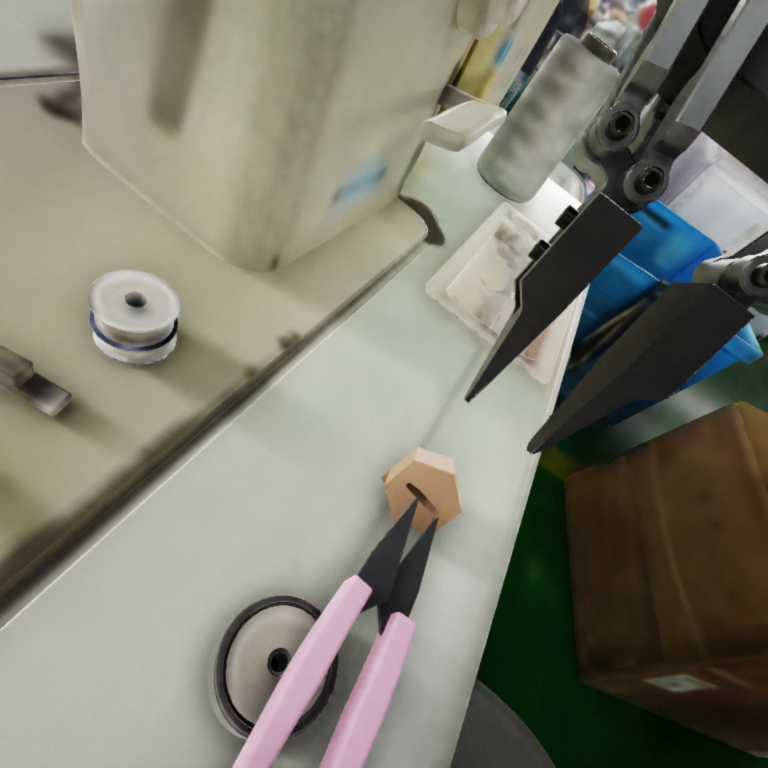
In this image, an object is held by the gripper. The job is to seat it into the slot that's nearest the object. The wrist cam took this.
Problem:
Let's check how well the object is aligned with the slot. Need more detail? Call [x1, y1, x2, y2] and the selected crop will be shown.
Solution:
[300, 420, 520, 640]
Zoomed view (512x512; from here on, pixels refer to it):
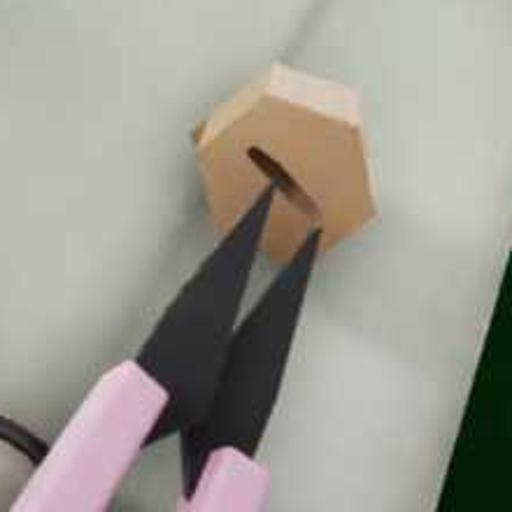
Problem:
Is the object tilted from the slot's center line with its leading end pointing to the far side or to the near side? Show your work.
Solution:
Leading end at [296, 203]
30 mm back along its center line: [201, 391]
If it were straight, that would be at [280, 324]
The difference has a component of 104.2 px to the far side
At about 7.77 px/mm, that's 104.2 / 7.77 = 13.4 mm
Its rear end leans asin(13.4 / 30) = 27° that way, so its leading end points to the near side
Answer: near side
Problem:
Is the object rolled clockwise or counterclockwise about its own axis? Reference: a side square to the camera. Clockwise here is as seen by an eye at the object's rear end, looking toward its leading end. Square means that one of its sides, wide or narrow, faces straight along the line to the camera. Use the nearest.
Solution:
clockwise
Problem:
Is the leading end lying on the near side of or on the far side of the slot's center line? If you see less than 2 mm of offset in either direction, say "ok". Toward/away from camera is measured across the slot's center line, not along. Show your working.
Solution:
Leading end at [296, 203], slot at [285, 183]
Gap along the axis ≈ 3.2 mm
Pushed straight in, it lands at [297, 193]
Its miss has a component of 7.9 px to the far side
Scale that way ≈ 6.49 px/mm
Offset = 7.9 / 6.49 = 1.2 mm
Answer: ok
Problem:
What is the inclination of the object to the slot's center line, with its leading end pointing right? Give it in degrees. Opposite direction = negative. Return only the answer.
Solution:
16
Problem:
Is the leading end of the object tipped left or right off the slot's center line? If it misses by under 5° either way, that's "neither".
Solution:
right
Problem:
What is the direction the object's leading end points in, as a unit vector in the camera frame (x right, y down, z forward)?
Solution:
[0.45, -0.55, 0.71]
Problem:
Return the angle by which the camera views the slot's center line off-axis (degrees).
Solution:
25
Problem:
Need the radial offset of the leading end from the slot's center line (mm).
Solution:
2.3
